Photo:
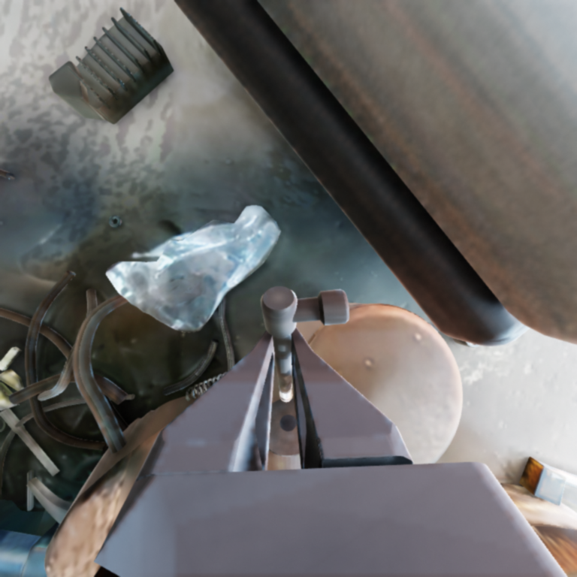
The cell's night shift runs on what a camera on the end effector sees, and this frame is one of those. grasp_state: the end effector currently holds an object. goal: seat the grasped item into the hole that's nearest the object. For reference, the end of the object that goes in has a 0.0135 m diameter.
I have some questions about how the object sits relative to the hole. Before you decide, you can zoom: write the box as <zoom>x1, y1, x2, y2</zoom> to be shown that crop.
<zoom>220, 330, 340, 450</zoom>
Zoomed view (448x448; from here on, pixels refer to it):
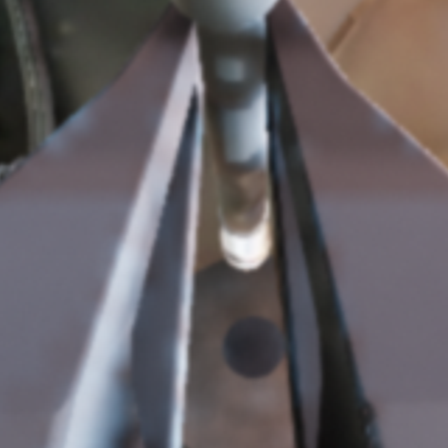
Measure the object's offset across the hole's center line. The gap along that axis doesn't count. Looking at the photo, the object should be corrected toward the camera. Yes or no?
Yes
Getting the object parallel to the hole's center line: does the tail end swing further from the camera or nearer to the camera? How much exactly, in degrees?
29° further
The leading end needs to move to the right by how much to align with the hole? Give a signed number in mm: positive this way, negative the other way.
0.7
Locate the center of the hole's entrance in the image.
(253, 346)
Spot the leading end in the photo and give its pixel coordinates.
(246, 243)
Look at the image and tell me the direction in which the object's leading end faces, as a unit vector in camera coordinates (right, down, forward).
[0.01, 0.69, 0.73]
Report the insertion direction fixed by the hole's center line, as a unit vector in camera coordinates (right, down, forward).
[0.03, 0.95, 0.31]
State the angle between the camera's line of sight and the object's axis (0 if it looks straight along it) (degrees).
14
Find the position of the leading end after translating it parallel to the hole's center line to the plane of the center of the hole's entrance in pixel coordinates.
(249, 321)
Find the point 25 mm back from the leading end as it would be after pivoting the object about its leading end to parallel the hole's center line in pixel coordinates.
(242, 170)
